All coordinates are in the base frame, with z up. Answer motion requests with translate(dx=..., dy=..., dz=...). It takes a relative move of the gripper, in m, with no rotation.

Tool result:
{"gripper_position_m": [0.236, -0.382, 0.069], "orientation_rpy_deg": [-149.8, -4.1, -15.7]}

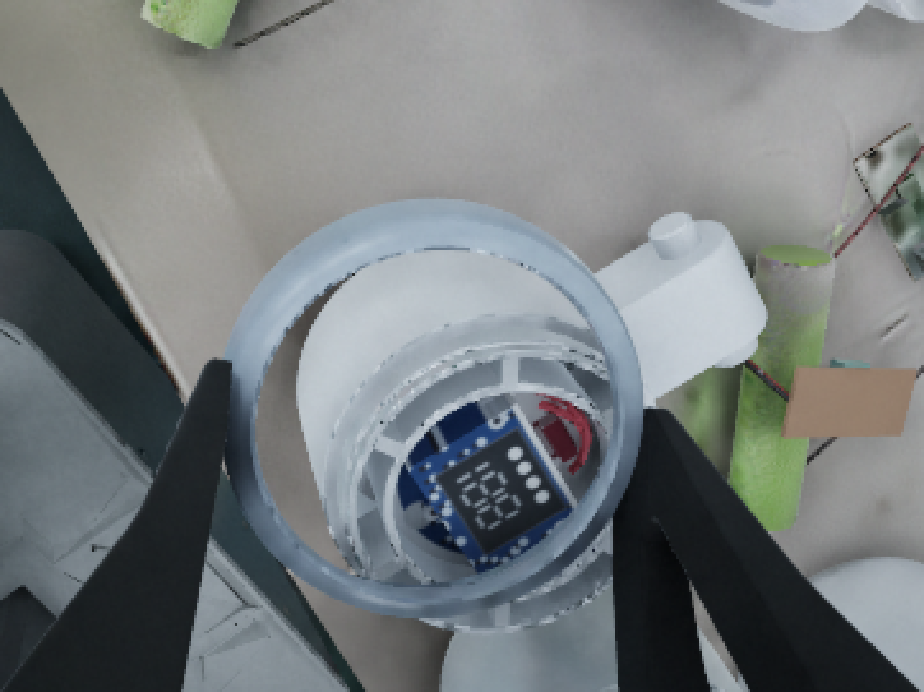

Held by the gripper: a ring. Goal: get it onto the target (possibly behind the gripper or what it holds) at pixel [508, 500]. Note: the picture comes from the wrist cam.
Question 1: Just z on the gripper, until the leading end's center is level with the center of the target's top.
translate(dx=0.000, dy=0.000, dz=-0.007)
